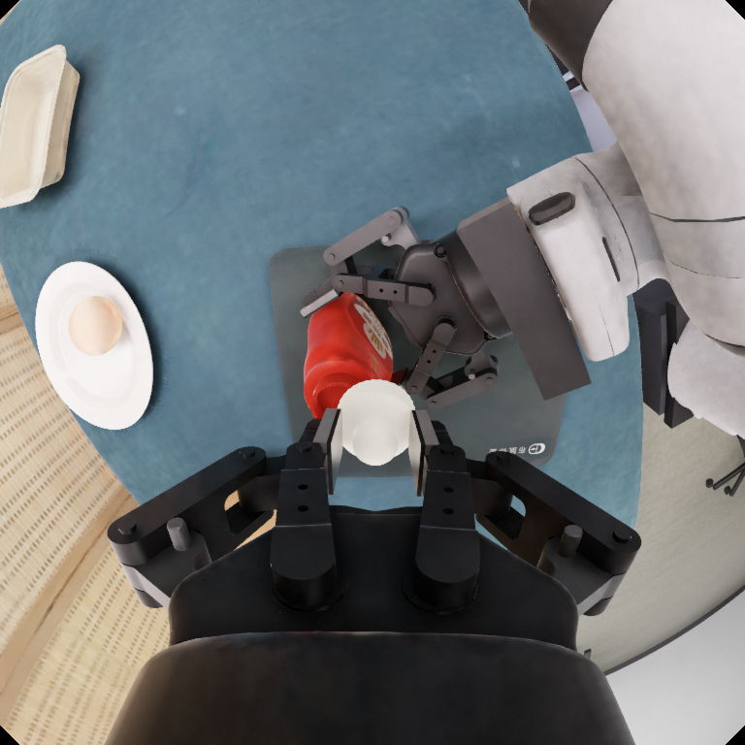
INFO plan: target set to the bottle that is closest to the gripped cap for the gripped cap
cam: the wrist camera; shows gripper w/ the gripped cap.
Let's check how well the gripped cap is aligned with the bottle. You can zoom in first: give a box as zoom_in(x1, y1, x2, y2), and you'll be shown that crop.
zoom_in(290, 340, 490, 540)
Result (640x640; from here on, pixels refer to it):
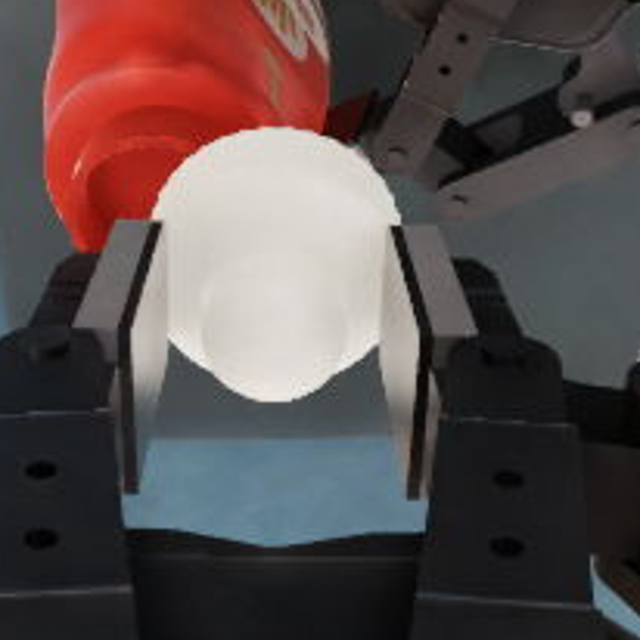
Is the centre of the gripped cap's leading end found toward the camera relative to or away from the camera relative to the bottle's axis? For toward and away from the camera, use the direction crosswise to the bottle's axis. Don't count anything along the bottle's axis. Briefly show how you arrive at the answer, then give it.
Leading end at (275, 240), bottle at (156, 218)
Gap along the axis ≈ 9.2 mm
Pushed straight on, it lands at (276, 212)
Its miss has a component of 20.0 px toward the camera
Scale that way ≈ 5.39 px/mm
Offset = 20.0 / 5.39 = 3.7 mm
Answer: Toward
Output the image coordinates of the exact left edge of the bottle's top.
(64, 207)
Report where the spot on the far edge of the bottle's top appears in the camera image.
(149, 295)
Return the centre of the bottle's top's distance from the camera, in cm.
18.4 cm
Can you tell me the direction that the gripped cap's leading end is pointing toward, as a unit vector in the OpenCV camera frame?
[0.02, -0.39, 0.92]
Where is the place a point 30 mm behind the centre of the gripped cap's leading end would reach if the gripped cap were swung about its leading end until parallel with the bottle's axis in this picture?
(273, 353)
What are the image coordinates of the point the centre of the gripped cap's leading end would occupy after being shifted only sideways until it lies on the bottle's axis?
(150, 246)
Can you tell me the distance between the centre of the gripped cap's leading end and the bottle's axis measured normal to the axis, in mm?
19.5 mm
